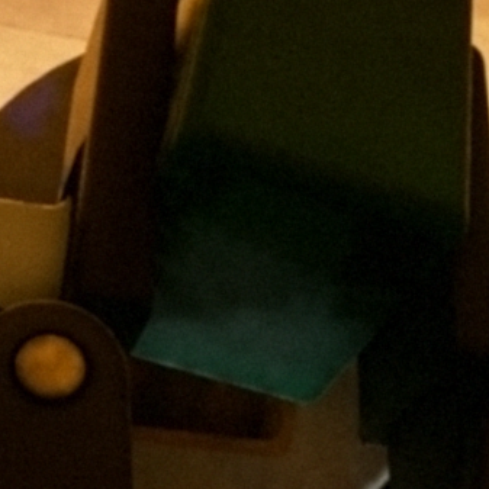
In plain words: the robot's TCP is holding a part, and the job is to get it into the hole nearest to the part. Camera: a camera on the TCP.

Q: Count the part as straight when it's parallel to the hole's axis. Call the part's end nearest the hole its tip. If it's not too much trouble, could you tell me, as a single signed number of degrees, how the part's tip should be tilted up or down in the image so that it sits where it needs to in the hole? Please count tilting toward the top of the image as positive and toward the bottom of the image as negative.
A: +21°
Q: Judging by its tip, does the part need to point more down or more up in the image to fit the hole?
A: up
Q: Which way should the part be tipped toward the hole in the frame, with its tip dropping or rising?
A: rising
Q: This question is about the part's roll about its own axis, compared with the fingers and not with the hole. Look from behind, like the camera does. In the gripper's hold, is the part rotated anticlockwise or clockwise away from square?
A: It's rotated clockwise by 7 degrees.
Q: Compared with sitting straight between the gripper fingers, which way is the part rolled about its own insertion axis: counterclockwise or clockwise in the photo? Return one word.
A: clockwise
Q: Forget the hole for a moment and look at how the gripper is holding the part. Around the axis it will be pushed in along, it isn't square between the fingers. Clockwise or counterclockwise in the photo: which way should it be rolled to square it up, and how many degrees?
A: counterclockwise, 7 degrees
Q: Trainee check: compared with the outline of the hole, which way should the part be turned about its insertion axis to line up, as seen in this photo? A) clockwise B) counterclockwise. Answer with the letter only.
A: B
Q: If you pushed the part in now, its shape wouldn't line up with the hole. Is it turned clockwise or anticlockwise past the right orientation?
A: It's turned clockwise past it.
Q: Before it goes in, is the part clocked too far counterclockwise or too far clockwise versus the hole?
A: clockwise
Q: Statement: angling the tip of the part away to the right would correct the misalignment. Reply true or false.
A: true
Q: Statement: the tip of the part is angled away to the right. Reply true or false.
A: false
